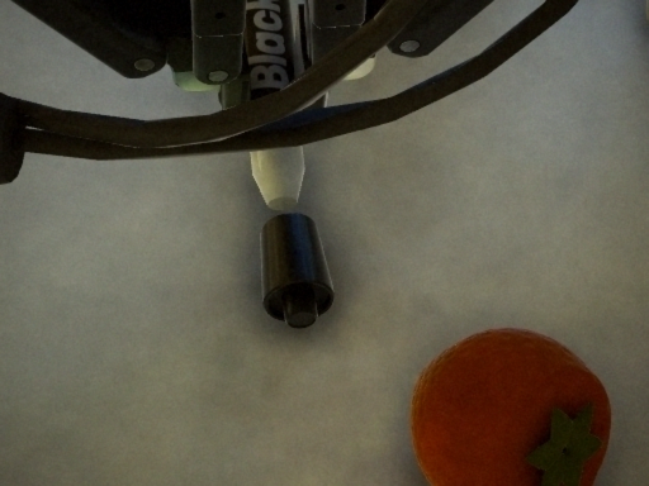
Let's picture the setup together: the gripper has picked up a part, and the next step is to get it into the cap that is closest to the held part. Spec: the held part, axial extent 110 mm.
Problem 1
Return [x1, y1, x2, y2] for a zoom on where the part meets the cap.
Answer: [180, 10, 440, 270]
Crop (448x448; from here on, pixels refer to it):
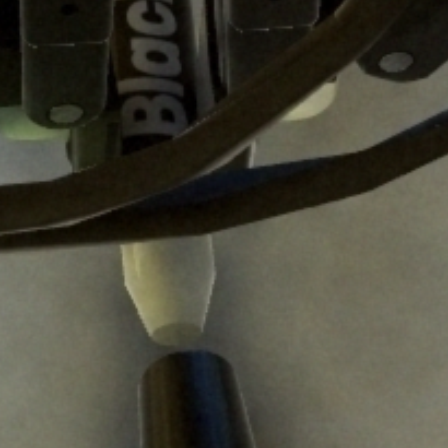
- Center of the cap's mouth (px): (187, 380)
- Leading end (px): (176, 334)
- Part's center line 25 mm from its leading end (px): (160, 197)
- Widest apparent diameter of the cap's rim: 93 px
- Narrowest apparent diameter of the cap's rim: 57 px
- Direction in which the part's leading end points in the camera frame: [0.12, 0.90, -0.42]
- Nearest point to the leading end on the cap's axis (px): (182, 350)
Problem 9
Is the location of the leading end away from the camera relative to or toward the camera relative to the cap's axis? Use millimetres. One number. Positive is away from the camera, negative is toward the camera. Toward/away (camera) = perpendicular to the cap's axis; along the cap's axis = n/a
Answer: -4.2
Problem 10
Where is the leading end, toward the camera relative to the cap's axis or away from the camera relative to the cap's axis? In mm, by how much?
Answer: 4.2 mm toward
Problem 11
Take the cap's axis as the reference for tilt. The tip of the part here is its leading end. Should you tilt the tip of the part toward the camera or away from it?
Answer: toward
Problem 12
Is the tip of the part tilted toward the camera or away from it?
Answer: away
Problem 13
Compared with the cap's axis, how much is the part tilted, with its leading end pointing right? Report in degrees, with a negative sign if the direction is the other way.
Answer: -1
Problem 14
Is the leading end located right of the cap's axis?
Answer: No
